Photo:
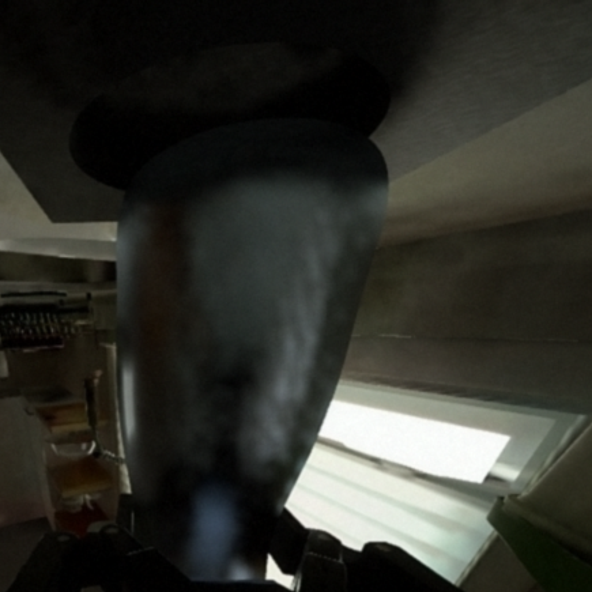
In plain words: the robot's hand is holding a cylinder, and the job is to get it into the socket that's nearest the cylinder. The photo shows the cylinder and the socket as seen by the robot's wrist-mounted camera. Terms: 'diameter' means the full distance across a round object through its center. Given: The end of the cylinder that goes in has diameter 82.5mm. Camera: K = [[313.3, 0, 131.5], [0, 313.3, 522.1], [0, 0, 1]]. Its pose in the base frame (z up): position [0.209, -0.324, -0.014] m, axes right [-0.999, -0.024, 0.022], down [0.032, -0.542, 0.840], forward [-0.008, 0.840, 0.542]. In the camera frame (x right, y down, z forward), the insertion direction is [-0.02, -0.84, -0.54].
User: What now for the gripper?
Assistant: Swing the cylinder's tail end 5.9 degrees to the far side, pivoting on its leading end. Shift the cylinder 10.0 mm left and 10.5 mm to the near side. Then slide it straight in.
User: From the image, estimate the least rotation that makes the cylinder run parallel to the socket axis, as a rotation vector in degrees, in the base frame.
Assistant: [-5, -2, 0]
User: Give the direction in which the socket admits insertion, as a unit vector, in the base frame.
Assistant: [0.00, 0.00, -1.00]
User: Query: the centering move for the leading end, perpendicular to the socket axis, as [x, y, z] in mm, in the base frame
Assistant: [12.3, -7.8, 0.0]
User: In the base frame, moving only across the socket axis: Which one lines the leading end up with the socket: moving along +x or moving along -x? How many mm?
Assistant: 12.3 mm +x
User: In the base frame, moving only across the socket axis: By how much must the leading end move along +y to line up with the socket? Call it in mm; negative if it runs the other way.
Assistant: -7.8
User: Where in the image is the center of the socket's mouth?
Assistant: (214, 149)
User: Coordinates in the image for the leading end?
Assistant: (243, 192)
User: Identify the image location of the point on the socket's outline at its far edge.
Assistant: (214, 195)
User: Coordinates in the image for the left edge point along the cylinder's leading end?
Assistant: (130, 201)
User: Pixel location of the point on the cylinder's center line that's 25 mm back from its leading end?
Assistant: (231, 288)
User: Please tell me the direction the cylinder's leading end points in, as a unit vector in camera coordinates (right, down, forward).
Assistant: [0.02, -0.89, -0.46]
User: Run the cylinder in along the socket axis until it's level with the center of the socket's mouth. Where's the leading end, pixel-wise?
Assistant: (247, 160)
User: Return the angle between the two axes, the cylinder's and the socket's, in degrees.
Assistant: 6.0
